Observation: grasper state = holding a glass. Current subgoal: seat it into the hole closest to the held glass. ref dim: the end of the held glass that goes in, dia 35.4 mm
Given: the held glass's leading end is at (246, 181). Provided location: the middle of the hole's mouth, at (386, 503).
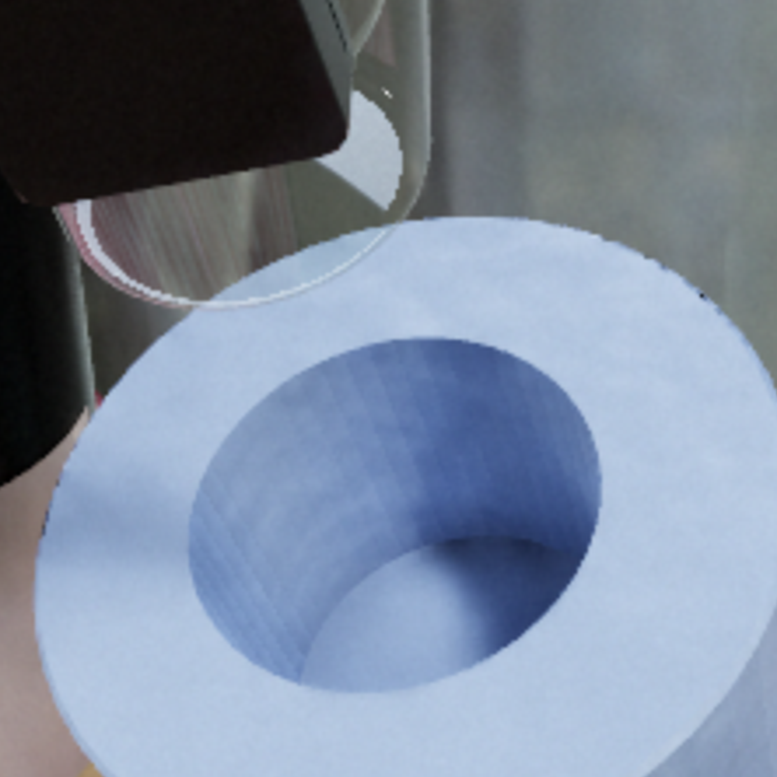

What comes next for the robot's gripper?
Swing the glass's rear end 7 degrees to the left and 2 degrees away from the viewer, pivoting on its leading end. Shift the glass 19 mm toward the viewer. Then guide it straight in.
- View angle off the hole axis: 37 degrees
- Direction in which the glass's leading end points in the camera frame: [0.20, 0.54, 0.82]
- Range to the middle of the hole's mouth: 13.7 cm
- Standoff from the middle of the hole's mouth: 23 mm
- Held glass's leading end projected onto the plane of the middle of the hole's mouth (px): (323, 355)
